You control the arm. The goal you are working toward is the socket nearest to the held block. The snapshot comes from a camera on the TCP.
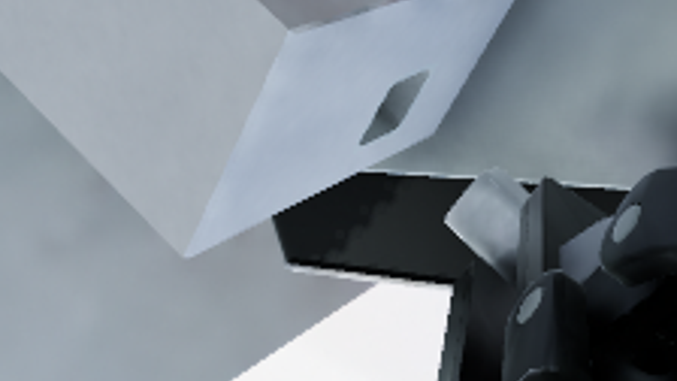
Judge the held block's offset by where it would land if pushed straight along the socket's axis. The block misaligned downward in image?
Yes
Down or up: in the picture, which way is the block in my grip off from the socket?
down
